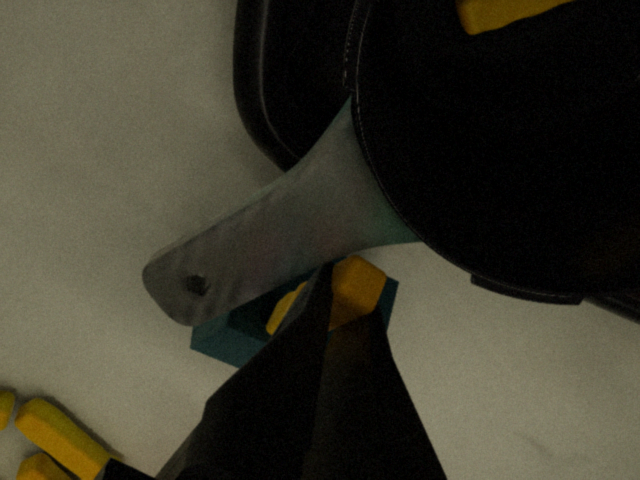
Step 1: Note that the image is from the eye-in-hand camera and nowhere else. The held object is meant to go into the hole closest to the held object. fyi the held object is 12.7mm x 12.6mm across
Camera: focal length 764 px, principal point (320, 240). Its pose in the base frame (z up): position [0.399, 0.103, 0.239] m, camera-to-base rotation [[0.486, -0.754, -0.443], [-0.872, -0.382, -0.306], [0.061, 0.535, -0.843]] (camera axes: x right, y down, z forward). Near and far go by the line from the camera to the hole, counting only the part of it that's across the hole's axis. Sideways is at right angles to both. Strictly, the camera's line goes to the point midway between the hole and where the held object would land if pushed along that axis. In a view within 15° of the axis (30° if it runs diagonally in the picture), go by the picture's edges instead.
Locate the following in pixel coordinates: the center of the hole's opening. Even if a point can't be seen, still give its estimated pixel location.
(283, 308)
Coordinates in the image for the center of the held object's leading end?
(283, 324)
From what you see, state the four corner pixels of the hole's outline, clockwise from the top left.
(270, 280), (308, 297), (296, 336), (257, 319)
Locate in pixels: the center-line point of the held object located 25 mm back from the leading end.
(317, 306)
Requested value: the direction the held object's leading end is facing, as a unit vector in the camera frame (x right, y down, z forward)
[-0.43, 0.30, 0.85]
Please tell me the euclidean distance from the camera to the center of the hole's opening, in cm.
24.3 cm
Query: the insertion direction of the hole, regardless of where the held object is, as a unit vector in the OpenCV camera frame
[-0.43, 0.31, 0.85]
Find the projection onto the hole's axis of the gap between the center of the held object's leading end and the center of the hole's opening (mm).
2.0
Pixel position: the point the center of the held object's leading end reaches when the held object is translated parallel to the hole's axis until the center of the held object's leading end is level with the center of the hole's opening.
(281, 325)
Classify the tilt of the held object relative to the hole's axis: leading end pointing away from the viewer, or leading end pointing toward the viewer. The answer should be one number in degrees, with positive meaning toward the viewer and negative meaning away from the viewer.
0
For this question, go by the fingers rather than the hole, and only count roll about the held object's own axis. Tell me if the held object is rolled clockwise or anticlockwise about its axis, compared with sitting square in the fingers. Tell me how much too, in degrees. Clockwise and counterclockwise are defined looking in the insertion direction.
2° clockwise
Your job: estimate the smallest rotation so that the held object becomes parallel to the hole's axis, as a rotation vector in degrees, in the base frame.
[0, 0, 0]
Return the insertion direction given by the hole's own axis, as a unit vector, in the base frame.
[-0.82, 0.00, -0.58]
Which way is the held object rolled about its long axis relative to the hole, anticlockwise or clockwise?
clockwise
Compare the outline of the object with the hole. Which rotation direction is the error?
Clockwise
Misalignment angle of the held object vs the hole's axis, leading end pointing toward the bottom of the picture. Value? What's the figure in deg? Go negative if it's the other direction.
0
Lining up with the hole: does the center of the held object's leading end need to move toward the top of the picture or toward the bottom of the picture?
up
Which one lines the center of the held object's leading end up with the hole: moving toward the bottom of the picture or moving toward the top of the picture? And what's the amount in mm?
4.4 mm up
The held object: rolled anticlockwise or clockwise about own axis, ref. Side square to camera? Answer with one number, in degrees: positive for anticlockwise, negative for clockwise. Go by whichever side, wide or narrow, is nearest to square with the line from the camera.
33
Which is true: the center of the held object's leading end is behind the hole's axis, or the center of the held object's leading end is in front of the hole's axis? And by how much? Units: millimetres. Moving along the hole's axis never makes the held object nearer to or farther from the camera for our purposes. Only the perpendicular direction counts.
3.7 mm in front
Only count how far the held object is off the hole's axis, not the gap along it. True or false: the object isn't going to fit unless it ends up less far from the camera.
False
